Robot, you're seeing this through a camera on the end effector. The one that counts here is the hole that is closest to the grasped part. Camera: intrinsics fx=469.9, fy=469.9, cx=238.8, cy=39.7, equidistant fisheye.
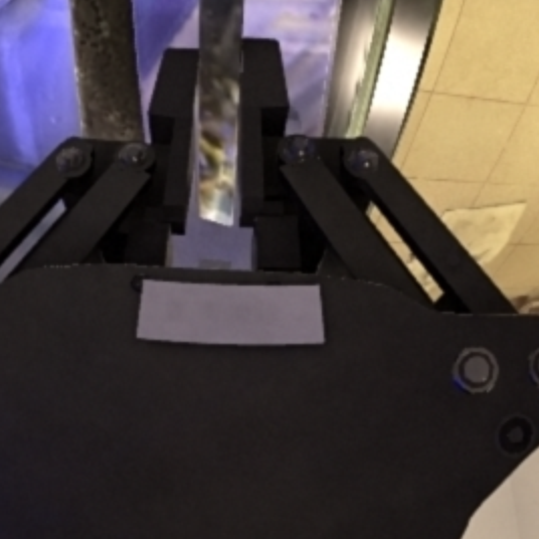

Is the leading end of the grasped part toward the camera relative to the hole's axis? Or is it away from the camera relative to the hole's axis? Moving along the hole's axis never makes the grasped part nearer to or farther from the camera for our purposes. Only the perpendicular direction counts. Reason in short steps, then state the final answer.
Leading end at (216, 220), hole at (213, 263)
Gap along the axis ≈ 28.2 mm
Pushed straight in, it lands at (219, 279)
Its miss has a component of 15.9 px toward the camera
Scale that way ≈ 2.6 px/mm
Offset = 15.9 / 2.6 = 6.1 mm
So: toward

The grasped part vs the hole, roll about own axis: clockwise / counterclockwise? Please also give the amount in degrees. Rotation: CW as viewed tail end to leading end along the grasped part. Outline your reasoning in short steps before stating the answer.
Across its leading end, its midline runs from (200, 215) to (232, 225)
Matched to the hole, that would run from (199, 218) to (233, 222)
So it's rolled about 14° clockwise
So: clockwise, 14°

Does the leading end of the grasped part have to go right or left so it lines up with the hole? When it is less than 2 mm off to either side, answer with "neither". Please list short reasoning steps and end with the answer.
Leading end at (216, 220), hole at (213, 263)
Gap along the axis ≈ 28.2 mm
Pushed straight in, it lands at (219, 279)
Its miss has a component of 4.2 px right
Scale that way ≈ 3.29 px/mm
Offset = 4.2 / 3.29 = 1.3 mm
So: neither

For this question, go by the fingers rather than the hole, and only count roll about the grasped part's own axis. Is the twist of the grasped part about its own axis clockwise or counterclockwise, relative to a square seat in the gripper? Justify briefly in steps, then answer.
Across its leading end, its midline runs from (200, 215) to (232, 225)
Square in the fingers, that would run from (199, 219) to (233, 221)
So it's rolled about 20° clockwise
So: clockwise

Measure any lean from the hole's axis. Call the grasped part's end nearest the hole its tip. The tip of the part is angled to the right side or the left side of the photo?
It is angled to the left side.
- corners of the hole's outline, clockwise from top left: (197, 258), (231, 261), (230, 269), (195, 266)
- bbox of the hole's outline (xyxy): [195, 258, 231, 269]
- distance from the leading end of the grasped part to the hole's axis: 6.2 mm
